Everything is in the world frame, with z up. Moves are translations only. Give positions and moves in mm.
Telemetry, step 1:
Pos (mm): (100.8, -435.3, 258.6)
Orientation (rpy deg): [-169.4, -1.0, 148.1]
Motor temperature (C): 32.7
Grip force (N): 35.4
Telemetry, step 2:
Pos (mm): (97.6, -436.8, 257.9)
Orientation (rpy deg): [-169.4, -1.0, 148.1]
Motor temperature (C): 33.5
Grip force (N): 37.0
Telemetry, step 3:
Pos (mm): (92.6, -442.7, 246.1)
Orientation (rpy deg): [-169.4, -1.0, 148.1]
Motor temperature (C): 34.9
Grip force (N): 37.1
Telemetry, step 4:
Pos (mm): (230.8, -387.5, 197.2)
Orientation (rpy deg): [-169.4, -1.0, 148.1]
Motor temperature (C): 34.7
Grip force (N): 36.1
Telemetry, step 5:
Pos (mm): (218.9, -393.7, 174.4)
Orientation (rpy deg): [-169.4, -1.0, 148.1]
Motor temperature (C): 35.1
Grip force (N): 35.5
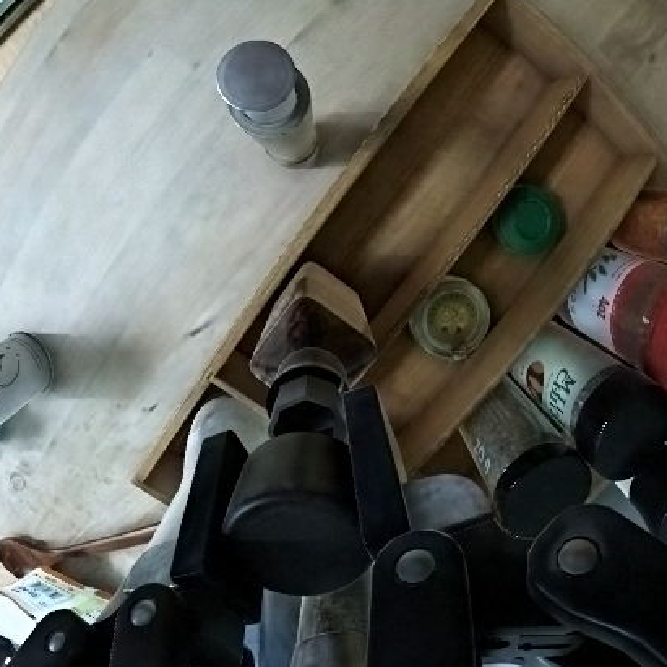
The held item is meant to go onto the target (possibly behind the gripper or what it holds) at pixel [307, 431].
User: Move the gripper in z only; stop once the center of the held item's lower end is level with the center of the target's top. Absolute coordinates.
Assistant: (218.9, -393.7, 142.2)

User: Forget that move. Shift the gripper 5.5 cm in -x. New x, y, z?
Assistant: (163.9, -393.7, 174.4)

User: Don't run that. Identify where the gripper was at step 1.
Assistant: (100.8, -435.3, 258.6)
